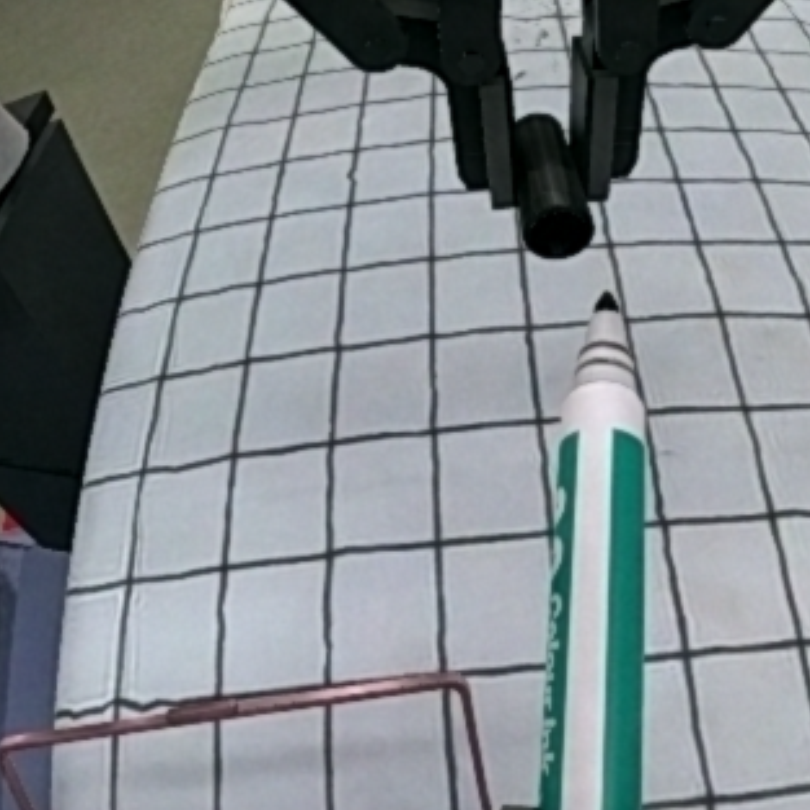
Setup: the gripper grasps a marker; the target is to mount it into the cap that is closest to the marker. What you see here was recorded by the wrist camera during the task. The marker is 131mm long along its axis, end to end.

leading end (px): [607, 292]
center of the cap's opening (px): [559, 234]
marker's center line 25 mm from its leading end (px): [604, 384]
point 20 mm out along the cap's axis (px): [572, 293]
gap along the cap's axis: 17 mm
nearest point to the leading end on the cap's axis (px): [570, 285]
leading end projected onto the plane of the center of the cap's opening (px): [594, 242]
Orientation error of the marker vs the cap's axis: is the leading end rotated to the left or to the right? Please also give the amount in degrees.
right, 11.3°
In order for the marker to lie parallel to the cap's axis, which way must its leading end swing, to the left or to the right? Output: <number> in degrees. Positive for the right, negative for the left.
-11.3
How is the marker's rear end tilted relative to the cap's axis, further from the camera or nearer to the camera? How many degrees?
further, 1.5°
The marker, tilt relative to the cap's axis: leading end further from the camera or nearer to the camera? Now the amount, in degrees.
nearer, 1.5°
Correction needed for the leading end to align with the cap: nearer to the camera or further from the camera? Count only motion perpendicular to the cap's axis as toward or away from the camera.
nearer
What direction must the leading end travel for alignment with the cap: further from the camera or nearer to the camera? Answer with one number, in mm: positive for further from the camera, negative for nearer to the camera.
-5
